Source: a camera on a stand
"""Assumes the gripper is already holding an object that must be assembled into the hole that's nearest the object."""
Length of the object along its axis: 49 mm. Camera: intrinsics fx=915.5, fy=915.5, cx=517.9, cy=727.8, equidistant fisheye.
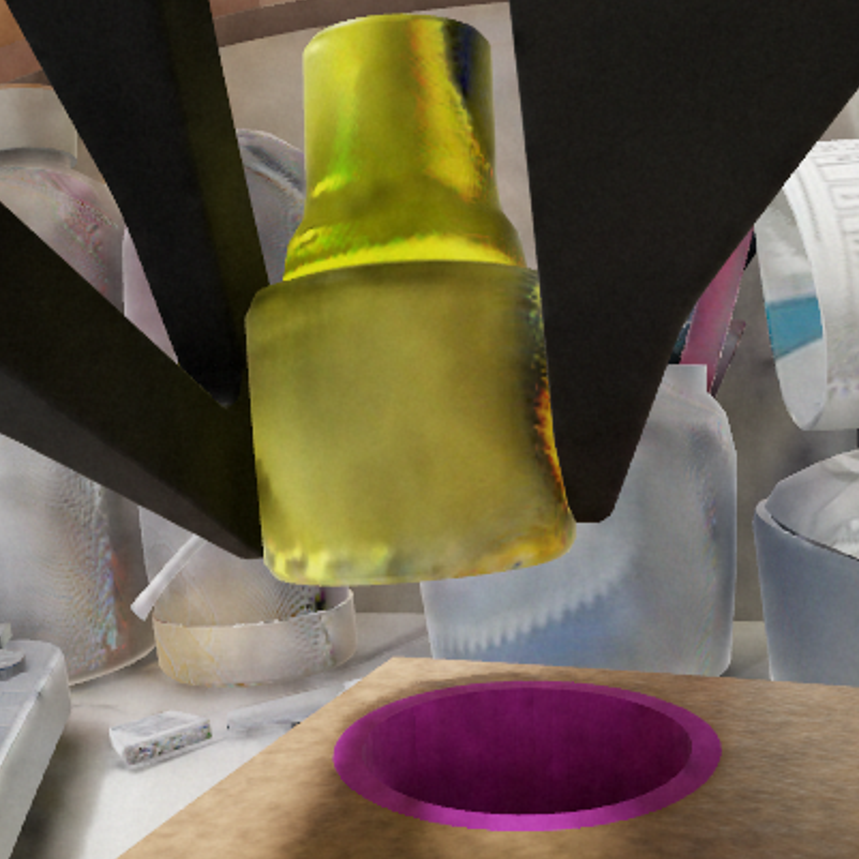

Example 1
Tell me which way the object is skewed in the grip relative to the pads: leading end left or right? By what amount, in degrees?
1° right
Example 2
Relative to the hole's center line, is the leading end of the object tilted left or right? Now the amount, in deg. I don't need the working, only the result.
1° right
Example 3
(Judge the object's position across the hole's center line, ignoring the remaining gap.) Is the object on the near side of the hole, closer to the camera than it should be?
No
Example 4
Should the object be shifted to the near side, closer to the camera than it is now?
Yes
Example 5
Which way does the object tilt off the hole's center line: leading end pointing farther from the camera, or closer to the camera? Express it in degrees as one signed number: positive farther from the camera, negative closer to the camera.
-1
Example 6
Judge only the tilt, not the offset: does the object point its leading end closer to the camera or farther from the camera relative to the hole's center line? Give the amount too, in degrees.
1° closer
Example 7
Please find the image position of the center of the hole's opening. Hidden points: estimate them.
[524, 740]
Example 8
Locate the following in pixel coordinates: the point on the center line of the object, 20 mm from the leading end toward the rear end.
[406, 336]
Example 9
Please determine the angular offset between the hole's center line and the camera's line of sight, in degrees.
69
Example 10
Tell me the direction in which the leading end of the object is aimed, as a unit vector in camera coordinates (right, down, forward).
[0.04, 0.94, 0.34]
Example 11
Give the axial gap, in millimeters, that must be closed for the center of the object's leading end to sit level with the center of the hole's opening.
15.3 mm
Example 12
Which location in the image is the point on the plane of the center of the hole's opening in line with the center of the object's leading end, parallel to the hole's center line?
[428, 717]
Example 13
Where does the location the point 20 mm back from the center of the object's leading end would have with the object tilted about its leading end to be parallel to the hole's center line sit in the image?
[411, 336]
